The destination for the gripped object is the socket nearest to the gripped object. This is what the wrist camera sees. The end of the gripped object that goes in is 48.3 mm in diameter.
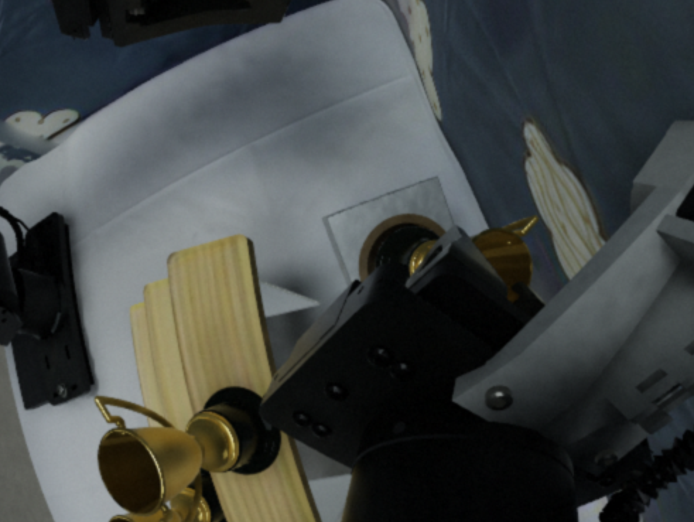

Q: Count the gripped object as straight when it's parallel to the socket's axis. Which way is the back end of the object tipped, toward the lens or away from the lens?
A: Away from the lens
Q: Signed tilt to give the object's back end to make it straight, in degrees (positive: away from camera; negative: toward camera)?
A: -2°
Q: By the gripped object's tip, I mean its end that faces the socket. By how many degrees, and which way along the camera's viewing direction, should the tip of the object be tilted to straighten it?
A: 2° away from the camera
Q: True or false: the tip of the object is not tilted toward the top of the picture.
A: True
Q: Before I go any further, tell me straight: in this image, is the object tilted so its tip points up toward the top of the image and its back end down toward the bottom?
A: No
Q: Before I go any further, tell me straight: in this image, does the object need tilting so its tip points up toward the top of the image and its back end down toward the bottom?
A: Yes
